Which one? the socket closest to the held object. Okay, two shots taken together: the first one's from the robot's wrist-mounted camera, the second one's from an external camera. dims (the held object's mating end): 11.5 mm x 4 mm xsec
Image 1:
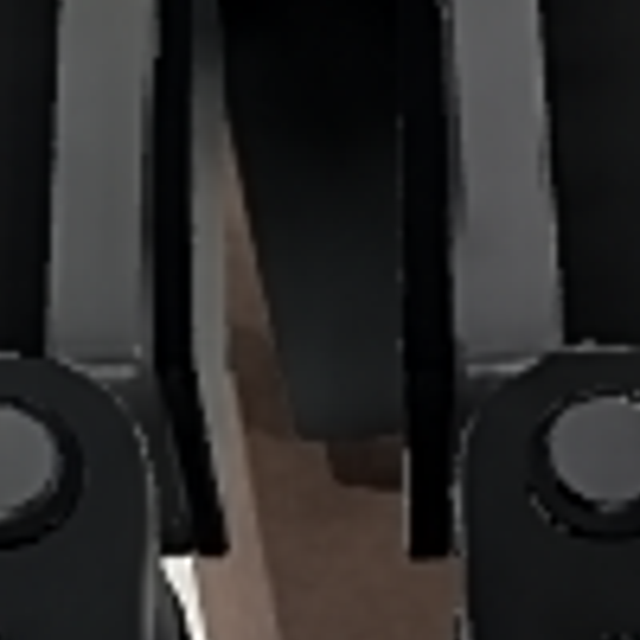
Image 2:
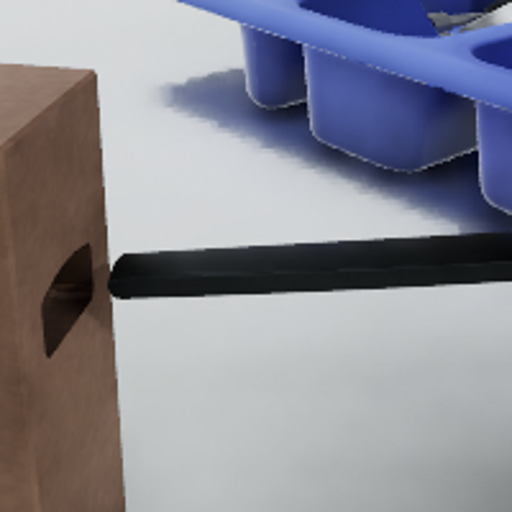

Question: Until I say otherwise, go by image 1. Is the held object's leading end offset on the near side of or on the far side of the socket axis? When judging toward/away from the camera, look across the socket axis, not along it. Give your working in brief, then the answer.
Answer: Image 1: leading end at [352, 427], socket at [423, 440]
Image 2: leading end at [110, 275], socket at [69, 294]
Let g be the gap along the axis, d the offset away from image 1's camera, and s the offset to the right in image 1
s ≈ -6.1 mm
In image 1 it looks -1.1 mm out along the axis: 0.49 g + 0.87 d + 0.03 s = -1.1
In image 2 it looks 4.9 mm out along the axis: 0.94 g + 0.01 d - 0.33 s = 4.9
Solving: g = 3.1 mm, d = -2.8 mm
Final answer: near side
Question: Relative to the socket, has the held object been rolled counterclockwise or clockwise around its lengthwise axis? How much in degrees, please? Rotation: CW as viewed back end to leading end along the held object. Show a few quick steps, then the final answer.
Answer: Across its leading end, its midline runs from [295, 431] to [408, 422]
Matched to the socket, that would run from [296, 437] to [407, 417]
So it's rolled about 6° clockwise
Final answer: clockwise, 6 deg
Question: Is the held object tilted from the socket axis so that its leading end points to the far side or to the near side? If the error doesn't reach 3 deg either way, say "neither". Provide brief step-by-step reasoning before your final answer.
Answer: Leading end at [352, 427]
50 mm back along its center line: [327, 125]
If it were straight, that would be at [465, 83]
The difference has a component of 75.6 px to the near side
At about 11.91 px/mm, that's 75.6 / 11.91 = 6.3 mm
Its back end leans asin(6.3 / 50) = 7° that way, so its leading end points to the far side
Final answer: far side
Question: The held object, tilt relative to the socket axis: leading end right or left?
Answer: right
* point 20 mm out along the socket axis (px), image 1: [468, 326]
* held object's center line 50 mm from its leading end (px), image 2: [477, 255]
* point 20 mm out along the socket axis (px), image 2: [225, 305]
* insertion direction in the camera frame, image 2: [-1.00, -0.07, 0.00]
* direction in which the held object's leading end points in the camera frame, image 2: [-0.98, 0.04, -0.17]
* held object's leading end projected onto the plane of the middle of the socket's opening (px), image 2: [87, 273]
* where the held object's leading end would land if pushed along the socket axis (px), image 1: [346, 443]
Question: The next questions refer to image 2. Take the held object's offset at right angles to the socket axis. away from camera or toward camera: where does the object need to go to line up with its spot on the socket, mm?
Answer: toward camera, 6.1 mm
